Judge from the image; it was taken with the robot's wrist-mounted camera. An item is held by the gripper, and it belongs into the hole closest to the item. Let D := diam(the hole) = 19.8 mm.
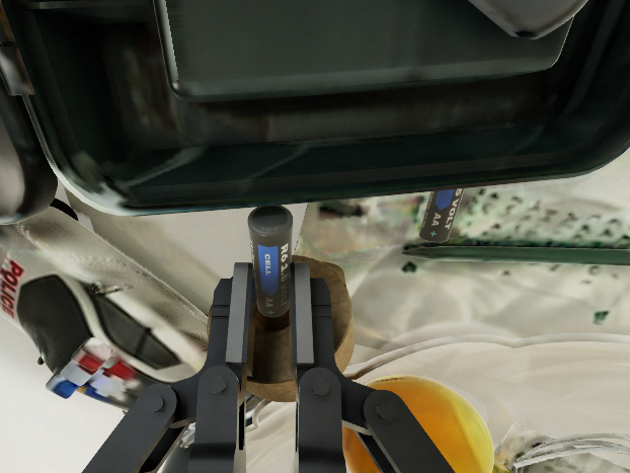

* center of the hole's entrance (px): [274, 311]
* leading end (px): [273, 305]
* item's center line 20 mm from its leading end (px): [272, 276]
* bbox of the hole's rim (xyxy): [252, 292, 297, 332]
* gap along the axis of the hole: 1.5 mm
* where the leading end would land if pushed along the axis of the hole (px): [274, 307]
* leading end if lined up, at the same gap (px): [273, 309]

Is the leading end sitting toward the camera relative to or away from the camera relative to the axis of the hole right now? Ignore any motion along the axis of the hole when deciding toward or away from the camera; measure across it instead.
away

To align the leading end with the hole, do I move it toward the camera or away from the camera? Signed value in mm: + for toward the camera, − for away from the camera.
2.2

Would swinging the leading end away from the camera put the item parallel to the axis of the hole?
no

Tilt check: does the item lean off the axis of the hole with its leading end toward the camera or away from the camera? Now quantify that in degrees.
away, 5°

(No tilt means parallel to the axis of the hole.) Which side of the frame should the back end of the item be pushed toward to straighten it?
Left
